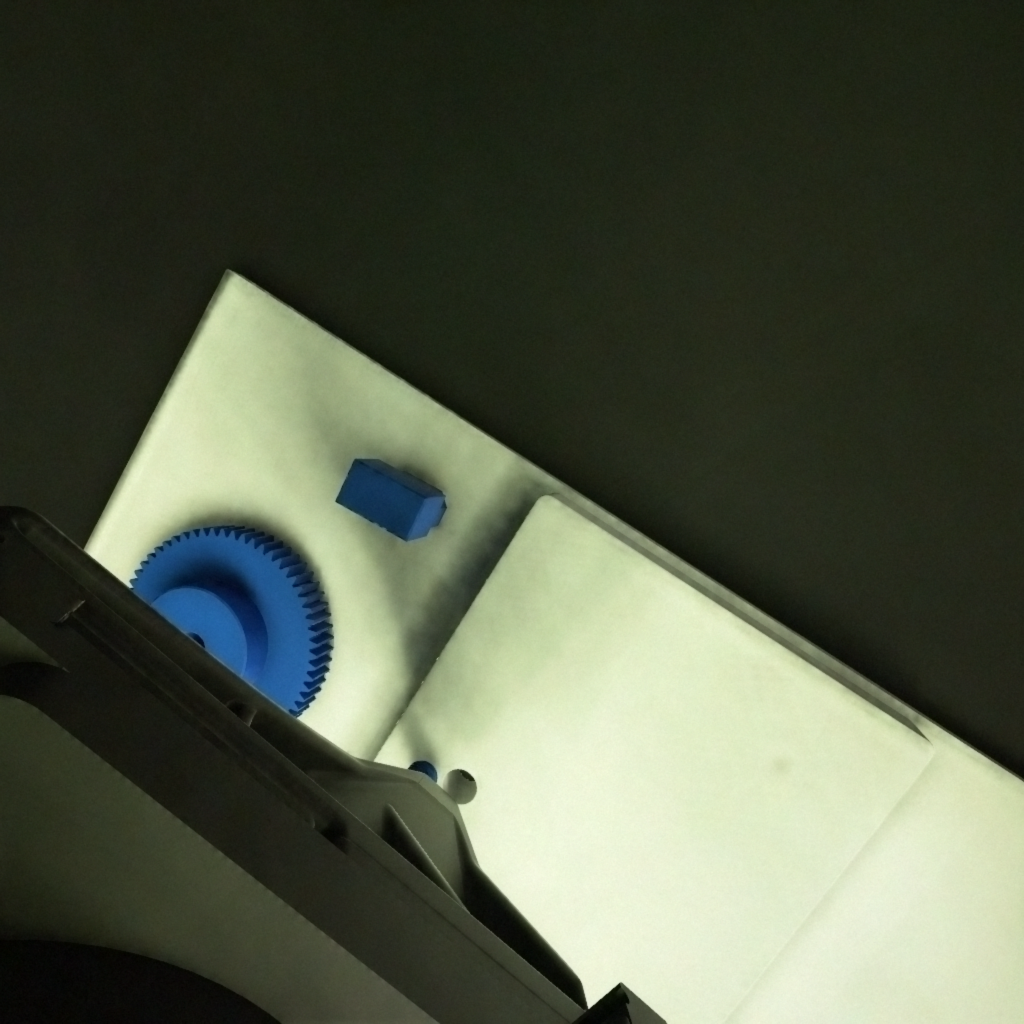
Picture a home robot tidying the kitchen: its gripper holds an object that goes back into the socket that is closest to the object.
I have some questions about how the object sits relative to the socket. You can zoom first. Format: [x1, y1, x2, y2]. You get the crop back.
[330, 690, 490, 850]
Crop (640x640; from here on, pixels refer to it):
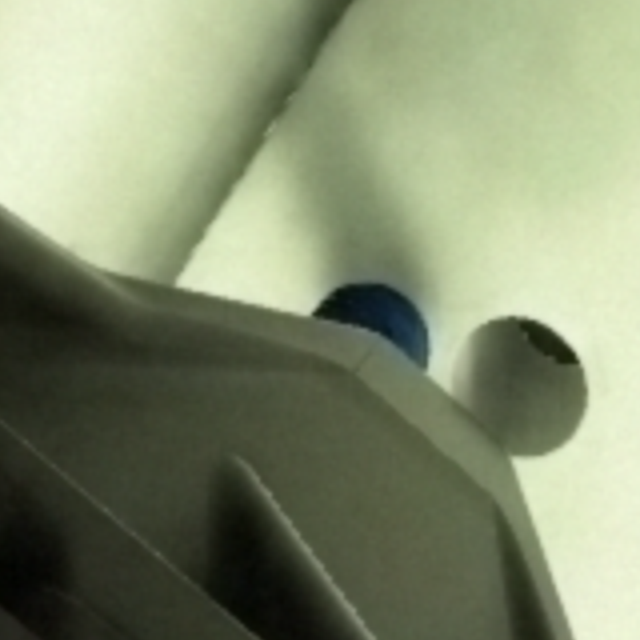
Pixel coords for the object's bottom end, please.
[368, 343]
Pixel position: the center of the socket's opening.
[517, 387]
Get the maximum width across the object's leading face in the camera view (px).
129
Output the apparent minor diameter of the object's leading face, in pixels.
121
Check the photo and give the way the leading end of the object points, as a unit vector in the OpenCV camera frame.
[0.13, 0.02, 0.99]
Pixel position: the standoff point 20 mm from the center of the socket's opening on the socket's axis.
[416, 536]
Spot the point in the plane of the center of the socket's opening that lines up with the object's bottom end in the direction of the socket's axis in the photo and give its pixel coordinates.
[382, 326]
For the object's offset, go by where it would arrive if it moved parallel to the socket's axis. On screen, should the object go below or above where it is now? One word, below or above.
below
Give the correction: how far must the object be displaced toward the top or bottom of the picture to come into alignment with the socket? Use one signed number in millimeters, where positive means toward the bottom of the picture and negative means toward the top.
+3 mm
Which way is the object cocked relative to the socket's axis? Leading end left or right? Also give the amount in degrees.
5 degrees left
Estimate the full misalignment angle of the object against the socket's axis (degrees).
7
